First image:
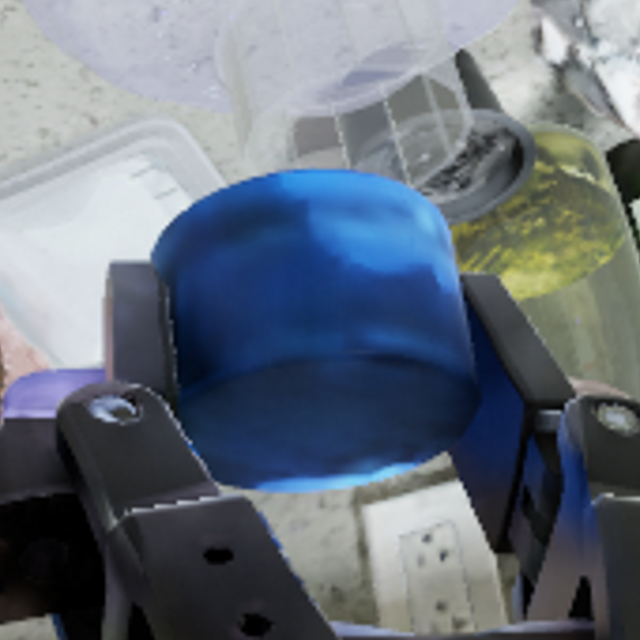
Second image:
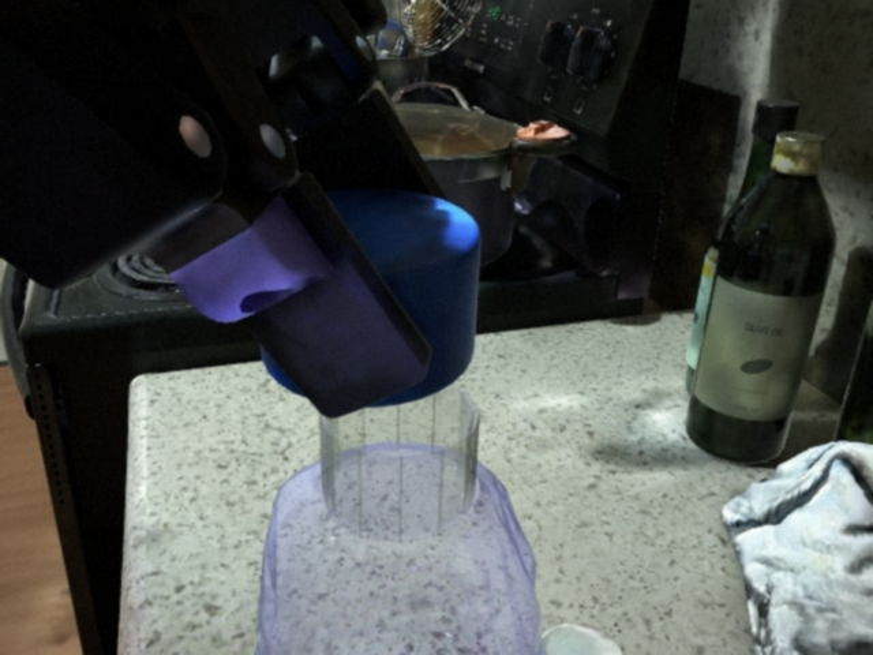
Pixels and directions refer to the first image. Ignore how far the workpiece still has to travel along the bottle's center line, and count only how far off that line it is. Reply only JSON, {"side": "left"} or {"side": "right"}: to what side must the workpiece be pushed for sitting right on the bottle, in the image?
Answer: {"side": "right"}

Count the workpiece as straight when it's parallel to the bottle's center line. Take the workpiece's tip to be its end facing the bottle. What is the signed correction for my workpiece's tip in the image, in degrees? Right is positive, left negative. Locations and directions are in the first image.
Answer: -4°

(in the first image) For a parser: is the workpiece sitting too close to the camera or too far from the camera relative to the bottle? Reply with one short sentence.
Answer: It is too close to the camera.
